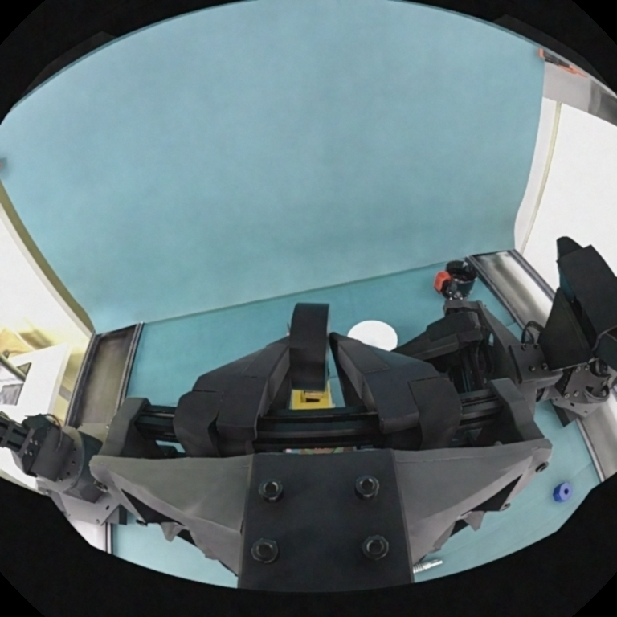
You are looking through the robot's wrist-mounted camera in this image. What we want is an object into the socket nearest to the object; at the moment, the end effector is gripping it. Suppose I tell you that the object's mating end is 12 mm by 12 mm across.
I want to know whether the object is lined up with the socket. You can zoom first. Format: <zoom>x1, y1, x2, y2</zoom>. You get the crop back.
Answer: <zoom>270, 330, 370, 430</zoom>
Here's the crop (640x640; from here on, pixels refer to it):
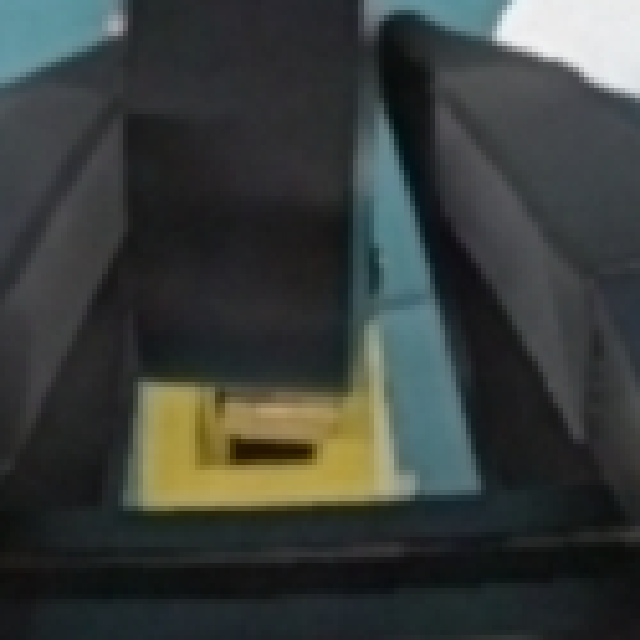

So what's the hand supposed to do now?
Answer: Swing the object's back end 5° left and 3° closer to the camera, pivoting on its lower end. Turn it 5° counterclockwise, as seen from its back end. Shift the object 3.4 mm left and 2.4 mm farther from the camera. Then guide it straight in.

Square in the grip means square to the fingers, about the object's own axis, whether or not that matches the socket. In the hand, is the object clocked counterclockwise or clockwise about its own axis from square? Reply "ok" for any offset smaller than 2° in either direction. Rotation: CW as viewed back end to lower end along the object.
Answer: Clockwise

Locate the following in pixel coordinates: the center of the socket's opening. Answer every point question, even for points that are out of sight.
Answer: [259, 410]

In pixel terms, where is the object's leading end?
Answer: [287, 401]

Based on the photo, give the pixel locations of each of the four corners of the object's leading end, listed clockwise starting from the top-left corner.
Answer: [243, 355], [341, 361], [333, 447], [232, 440]

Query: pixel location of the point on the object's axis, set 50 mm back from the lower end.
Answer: [269, 112]

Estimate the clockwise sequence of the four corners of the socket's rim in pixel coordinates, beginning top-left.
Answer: [203, 361], [316, 356], [316, 460], [200, 464]

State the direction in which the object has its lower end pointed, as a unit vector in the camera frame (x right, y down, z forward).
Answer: [0.05, 0.74, 0.67]

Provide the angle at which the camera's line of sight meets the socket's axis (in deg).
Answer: 26°

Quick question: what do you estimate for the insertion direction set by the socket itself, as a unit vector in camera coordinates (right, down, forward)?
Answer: [0.13, 0.68, 0.72]

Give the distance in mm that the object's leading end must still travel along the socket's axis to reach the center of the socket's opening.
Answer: 5.3 mm

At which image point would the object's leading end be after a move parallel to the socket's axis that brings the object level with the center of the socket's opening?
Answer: [292, 421]
